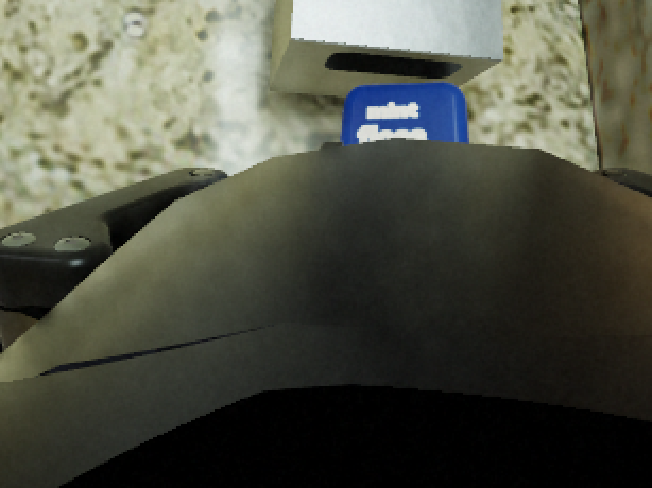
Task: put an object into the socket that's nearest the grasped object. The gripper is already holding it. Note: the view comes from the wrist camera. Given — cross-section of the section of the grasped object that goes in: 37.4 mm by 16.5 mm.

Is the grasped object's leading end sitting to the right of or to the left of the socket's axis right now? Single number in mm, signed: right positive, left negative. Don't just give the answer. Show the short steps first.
Leading end at (406, 90), socket at (392, 66)
Gap along the axis ≈ 9.3 mm
Pushed straight in, it lands at (406, 60)
Its miss has a component of 13.5 px right
Scale that way ≈ 3.23 px/mm
Offset = 13.5 / 3.23 = 4.2 mm
Answer: 4.2
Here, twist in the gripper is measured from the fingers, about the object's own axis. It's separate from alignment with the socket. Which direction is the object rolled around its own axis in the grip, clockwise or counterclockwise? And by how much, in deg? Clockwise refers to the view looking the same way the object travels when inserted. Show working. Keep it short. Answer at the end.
Across its leading end, its midline runs from (355, 92) to (457, 88)
Square in the fingers, that would run from (354, 89) to (457, 91)
So it's rolled about 7° counterclockwise
Answer: 7° counterclockwise
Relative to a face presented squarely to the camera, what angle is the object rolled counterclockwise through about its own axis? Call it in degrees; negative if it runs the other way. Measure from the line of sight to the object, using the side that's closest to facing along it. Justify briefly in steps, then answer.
Across its leading end, its midline runs from (355, 92) to (457, 88)
Square to the camera, that would run from (354, 89) to (457, 91)
So it's rolled about 6° counterclockwise
Answer: 6
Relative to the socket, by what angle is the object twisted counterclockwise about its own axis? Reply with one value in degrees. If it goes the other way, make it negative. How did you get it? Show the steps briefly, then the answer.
Across its leading end, its midline runs from (355, 92) to (457, 88)
Matched to the socket, that would run from (356, 82) to (454, 98)
So it's rolled about 23° counterclockwise
Answer: 23
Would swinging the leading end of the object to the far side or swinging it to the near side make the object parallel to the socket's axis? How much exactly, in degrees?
14° to the near side
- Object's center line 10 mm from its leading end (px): (405, 120)
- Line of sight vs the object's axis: 63°
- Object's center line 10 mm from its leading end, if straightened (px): (405, 123)
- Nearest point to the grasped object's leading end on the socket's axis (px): (392, 95)
